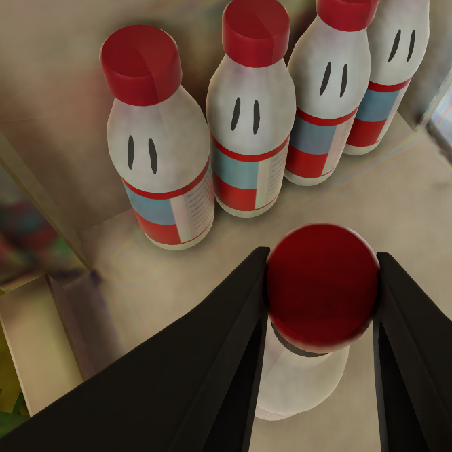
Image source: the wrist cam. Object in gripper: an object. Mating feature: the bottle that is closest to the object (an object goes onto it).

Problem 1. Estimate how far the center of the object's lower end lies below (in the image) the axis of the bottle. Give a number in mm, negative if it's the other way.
-0.5
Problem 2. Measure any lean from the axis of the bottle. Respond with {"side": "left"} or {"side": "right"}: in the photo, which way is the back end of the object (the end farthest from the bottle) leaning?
{"side": "left"}
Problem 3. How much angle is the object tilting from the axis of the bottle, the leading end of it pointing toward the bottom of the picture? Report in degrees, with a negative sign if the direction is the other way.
-5
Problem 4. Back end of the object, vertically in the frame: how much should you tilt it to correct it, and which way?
5°, up
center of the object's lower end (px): (321, 291)
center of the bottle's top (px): (311, 311)
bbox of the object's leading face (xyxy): [265, 235, 377, 353]
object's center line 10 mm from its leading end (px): (322, 283)
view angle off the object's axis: 9 degrees
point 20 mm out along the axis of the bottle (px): (323, 292)
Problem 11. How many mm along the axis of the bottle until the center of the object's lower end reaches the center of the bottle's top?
Can't tell exactly from nearly end-on: roughly 11 to 25 mm. A side view would settle it.
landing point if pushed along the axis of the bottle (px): (310, 309)
